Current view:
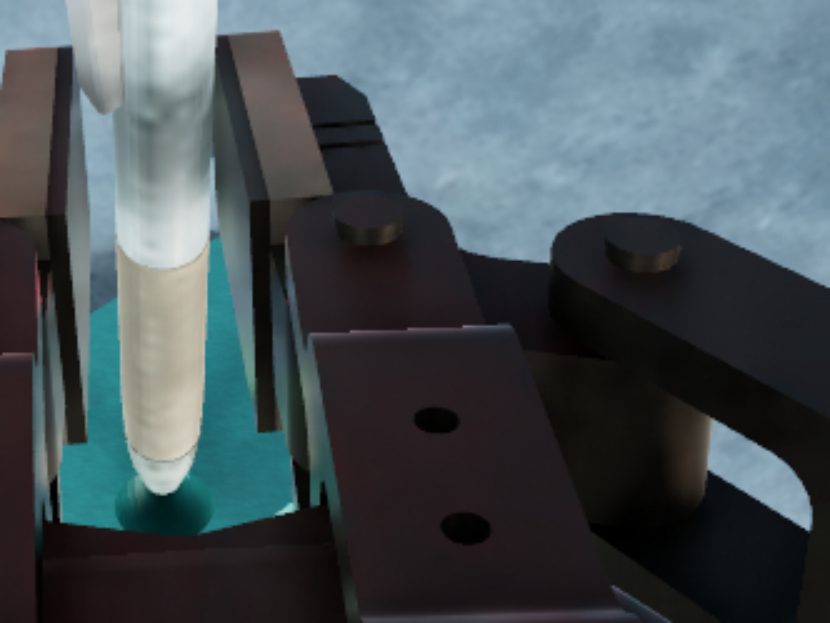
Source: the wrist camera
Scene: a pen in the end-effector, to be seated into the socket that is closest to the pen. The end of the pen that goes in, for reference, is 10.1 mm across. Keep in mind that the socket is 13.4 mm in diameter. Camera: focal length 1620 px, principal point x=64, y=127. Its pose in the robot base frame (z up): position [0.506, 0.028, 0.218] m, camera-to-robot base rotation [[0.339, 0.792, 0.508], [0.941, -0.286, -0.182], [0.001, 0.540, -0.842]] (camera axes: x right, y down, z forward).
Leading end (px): x=162, y=479
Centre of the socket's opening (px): x=164, y=505
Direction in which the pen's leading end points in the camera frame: [0.04, 0.65, 0.76]
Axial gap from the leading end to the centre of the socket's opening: 0.0018 m
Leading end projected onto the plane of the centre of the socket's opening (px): x=162, y=489
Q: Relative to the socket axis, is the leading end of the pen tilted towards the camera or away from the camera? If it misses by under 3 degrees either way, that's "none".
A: Away
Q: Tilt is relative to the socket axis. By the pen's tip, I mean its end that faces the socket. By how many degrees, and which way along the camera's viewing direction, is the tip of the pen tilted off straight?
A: 17° away from the camera
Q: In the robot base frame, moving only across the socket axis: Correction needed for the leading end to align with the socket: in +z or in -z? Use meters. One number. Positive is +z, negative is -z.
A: 0.0028
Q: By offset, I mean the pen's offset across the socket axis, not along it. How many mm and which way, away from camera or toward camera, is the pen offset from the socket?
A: 2.8 mm away from the camera.
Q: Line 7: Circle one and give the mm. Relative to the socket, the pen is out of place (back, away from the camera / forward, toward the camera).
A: Back, away from the camera, 2.8 mm
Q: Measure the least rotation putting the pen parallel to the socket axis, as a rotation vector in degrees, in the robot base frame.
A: [-4, -16, 2]
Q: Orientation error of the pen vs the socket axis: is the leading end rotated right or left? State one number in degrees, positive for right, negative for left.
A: -2
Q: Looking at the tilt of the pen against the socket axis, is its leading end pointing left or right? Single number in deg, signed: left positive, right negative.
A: 2
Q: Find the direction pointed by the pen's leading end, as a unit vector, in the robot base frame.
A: [0.92, -0.28, -0.28]
